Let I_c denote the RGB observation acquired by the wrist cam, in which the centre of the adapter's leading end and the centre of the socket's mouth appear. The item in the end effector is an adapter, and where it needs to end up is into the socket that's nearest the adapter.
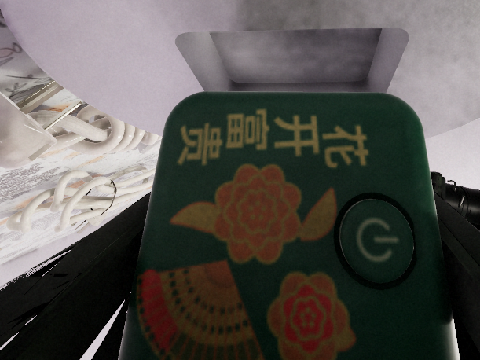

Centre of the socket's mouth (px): [295, 89]
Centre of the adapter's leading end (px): [296, 116]
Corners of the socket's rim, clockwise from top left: [168, 32], [414, 26], [372, 123], [225, 125]
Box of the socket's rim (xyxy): [168, 26, 414, 125]
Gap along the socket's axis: 9 mm
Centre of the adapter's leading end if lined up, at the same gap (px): [294, 114]
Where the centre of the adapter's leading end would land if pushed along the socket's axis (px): [296, 91]
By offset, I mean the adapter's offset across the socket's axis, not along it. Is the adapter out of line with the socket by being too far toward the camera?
No
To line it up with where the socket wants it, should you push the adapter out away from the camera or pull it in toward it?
Pull in
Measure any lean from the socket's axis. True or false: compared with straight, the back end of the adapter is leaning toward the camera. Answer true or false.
false
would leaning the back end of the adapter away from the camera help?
no
